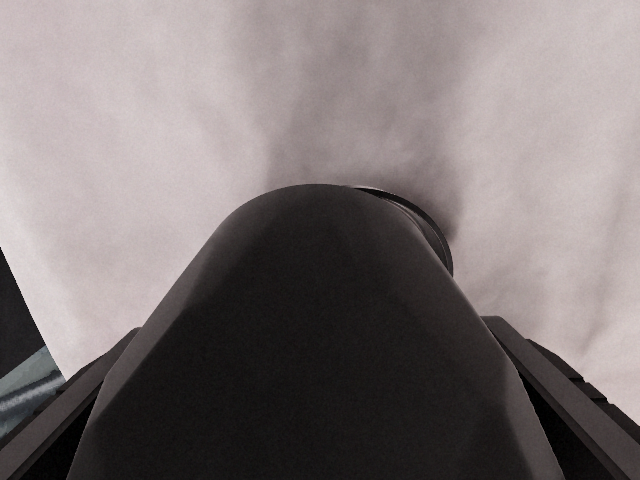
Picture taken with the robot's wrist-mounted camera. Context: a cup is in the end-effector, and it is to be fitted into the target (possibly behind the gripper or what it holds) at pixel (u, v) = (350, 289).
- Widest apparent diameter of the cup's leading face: 236 px
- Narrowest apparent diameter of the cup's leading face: 187 px
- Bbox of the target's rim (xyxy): [254, 194, 447, 360]
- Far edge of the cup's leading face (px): (327, 371)
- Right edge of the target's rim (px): (448, 281)
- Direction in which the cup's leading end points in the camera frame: [0.01, -0.47, 0.88]
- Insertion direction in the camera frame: [0.00, -0.38, 0.93]
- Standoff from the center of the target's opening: 19 mm
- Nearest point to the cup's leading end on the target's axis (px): (356, 320)
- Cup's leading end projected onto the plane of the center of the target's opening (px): (318, 269)
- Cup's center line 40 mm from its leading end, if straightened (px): (314, 426)

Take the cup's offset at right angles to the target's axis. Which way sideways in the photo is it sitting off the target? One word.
left

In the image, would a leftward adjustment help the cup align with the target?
No

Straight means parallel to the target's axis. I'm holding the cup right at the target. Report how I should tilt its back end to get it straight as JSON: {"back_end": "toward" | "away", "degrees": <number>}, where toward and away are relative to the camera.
{"back_end": "toward", "degrees": 5.6}

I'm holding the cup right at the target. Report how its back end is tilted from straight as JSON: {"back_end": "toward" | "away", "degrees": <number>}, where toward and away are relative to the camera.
{"back_end": "away", "degrees": 5.6}

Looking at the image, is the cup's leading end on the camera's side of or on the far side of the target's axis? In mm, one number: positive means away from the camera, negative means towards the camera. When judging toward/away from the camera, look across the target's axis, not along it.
-10

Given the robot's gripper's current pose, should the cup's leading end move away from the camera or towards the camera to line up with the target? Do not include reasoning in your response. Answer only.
Away
